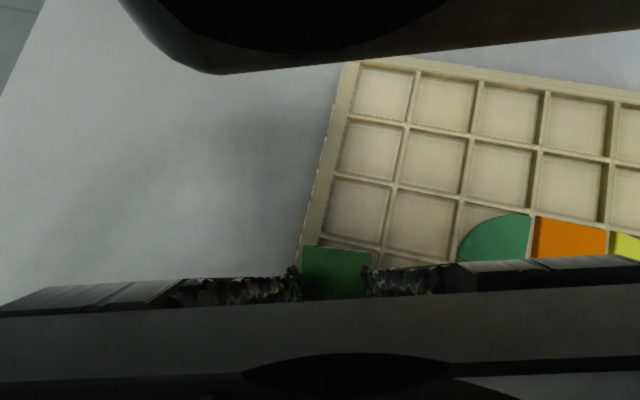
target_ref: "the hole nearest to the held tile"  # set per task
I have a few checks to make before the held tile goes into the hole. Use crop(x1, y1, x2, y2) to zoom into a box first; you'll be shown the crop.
crop(270, 190, 410, 330)
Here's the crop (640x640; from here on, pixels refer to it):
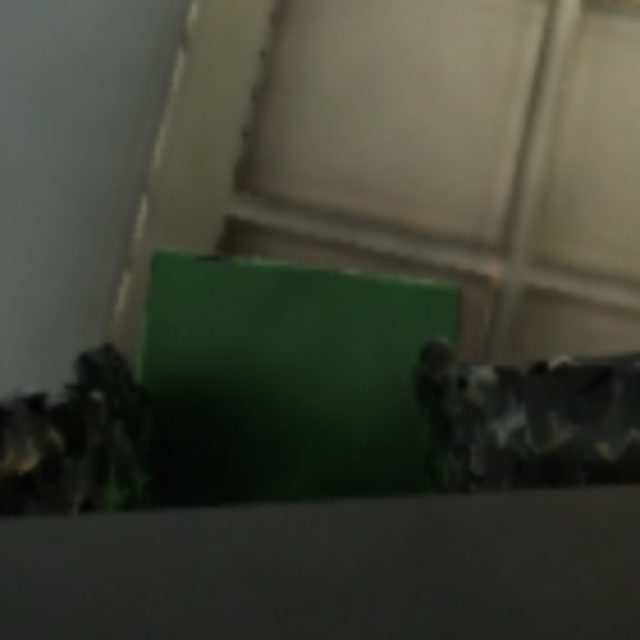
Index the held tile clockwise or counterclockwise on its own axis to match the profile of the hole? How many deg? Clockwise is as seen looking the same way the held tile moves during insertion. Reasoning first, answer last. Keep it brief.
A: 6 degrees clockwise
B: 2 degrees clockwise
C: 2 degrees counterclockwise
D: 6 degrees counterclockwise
Across its leading end, its midline runs from (140, 399) to (442, 439)
Matched to the hole, that would run from (143, 381) to (440, 457)
So it's rolled about 6° counterclockwise
Final answer: A
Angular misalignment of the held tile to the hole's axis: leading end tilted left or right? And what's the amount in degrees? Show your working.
Leading end at (289, 419)
10 mm back along its center line: (288, 440)
If it were straight, that would be at (287, 438)
The difference has a component of 0.5 px right
At about 13.03 px/mm, that's 0.5 / 13.03 = 0.0 mm
Its back end leans asin(0.0 / 10) = 0° that way
Final answer: 0 degrees
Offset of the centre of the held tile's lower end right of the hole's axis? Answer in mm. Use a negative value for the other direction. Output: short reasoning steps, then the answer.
Leading end at (289, 419), hole at (328, 385)
Gap along the axis ≈ 13.1 mm
Pushed straight in, it lands at (291, 398)
Its miss has a component of 36.7 px left
Scale that way ≈ 10.44 px/mm
Offset = 36.7 / 10.44 = 3.5 mm
Final answer: -3.5
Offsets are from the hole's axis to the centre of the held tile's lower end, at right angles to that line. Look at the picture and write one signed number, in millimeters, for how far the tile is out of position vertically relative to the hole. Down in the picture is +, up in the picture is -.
+1.3 mm
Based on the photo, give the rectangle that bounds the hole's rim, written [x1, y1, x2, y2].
[155, 210, 499, 570]
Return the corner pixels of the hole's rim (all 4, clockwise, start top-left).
(222, 210), (499, 276), (441, 570), (155, 495)
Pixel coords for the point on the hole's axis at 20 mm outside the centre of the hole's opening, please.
(332, 416)
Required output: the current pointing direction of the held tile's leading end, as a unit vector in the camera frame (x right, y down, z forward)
[0.06, 0.15, 0.99]
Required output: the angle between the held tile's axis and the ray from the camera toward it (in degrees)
9 degrees
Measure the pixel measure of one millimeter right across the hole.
10.5
